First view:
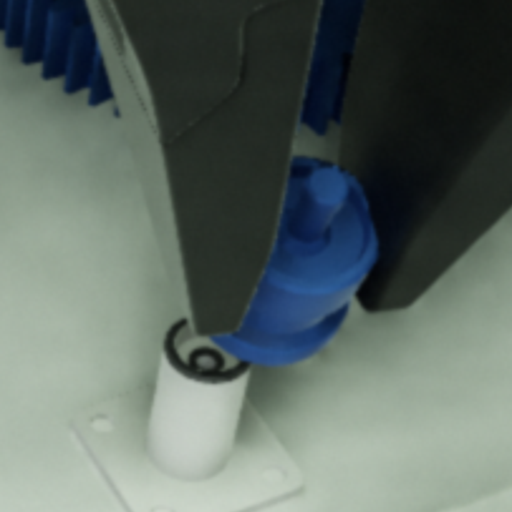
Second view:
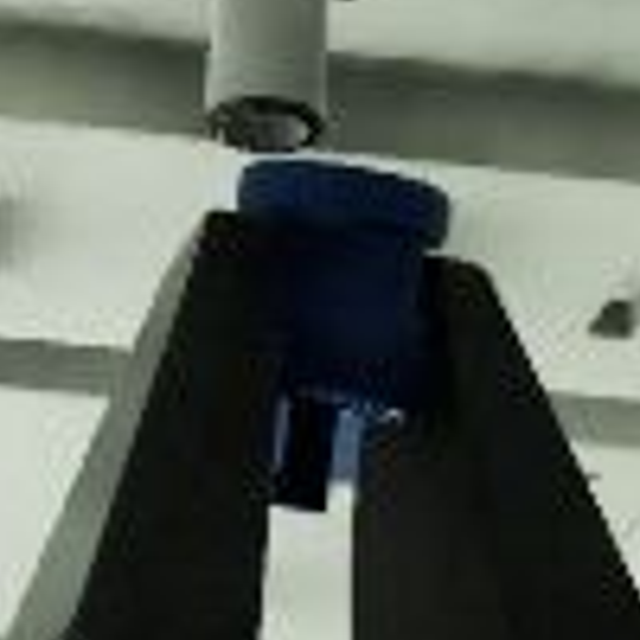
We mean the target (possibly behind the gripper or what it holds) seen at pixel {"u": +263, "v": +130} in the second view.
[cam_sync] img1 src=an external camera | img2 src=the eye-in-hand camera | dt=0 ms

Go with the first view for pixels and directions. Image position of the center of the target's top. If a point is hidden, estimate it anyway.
(209, 345)
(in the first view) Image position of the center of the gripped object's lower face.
(266, 296)
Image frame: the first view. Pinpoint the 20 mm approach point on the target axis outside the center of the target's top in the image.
(241, 195)
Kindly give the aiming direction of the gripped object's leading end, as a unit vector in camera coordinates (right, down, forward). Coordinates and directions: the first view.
[-0.07, 0.35, 0.93]
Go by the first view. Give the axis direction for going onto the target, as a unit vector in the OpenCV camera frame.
[-0.03, 0.59, 0.80]
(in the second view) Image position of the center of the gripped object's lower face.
(346, 181)
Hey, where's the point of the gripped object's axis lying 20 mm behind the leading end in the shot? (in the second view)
(302, 475)
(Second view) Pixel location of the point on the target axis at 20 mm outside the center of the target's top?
(246, 406)
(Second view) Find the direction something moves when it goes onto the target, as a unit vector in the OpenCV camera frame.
[0.07, -0.87, 0.49]
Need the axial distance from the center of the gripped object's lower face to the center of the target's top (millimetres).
3.5 mm
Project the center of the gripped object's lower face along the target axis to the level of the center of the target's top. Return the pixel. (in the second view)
(348, 135)
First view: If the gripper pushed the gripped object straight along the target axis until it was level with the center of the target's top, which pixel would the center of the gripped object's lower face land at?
(260, 321)
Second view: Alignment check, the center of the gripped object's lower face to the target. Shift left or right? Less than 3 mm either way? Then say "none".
left
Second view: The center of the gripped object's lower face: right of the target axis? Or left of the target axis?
right
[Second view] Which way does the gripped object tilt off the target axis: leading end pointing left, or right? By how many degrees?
right, 5.9 degrees
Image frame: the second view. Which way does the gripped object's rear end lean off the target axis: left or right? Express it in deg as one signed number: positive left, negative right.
5.9
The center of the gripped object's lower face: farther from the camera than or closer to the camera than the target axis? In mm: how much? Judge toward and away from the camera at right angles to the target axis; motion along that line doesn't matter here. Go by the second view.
0.0 mm
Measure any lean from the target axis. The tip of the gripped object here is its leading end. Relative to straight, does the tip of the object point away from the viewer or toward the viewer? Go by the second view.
toward
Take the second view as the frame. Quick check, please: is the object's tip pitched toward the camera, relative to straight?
Yes
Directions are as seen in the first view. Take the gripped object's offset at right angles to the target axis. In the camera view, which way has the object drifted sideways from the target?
To the right
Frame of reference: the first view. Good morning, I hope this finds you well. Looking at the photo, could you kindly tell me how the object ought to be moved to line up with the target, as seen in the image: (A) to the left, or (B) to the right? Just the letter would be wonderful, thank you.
A
